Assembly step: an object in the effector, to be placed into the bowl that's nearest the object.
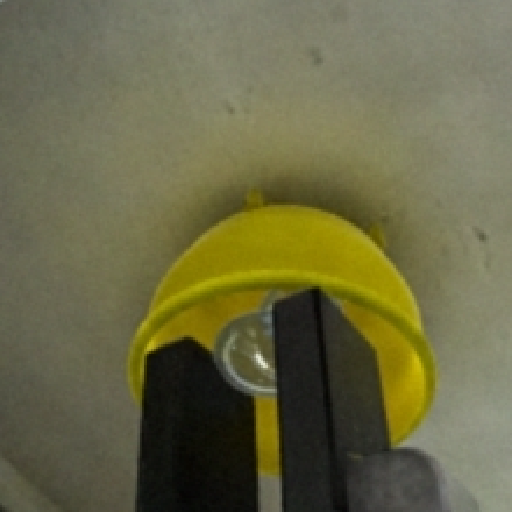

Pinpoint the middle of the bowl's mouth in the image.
(281, 395)
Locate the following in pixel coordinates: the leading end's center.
(274, 337)
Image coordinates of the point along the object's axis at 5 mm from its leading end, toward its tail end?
(274, 362)
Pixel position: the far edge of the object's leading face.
(272, 369)
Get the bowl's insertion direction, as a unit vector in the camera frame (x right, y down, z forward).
[0.05, -0.58, 0.81]
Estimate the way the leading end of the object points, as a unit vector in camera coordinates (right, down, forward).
[-0.02, -0.67, 0.74]
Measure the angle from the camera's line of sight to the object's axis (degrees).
53 deg
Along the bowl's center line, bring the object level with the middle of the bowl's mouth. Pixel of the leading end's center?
(275, 323)
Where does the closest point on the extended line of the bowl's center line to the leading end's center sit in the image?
(280, 409)
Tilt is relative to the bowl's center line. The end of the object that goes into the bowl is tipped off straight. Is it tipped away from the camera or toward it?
toward
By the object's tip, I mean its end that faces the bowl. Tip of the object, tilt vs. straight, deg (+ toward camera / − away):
7°
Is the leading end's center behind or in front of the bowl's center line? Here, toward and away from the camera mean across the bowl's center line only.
In front
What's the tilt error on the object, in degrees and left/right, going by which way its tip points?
4° left
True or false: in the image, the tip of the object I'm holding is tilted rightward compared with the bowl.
False
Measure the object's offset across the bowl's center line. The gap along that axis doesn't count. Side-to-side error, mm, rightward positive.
-1.9 mm
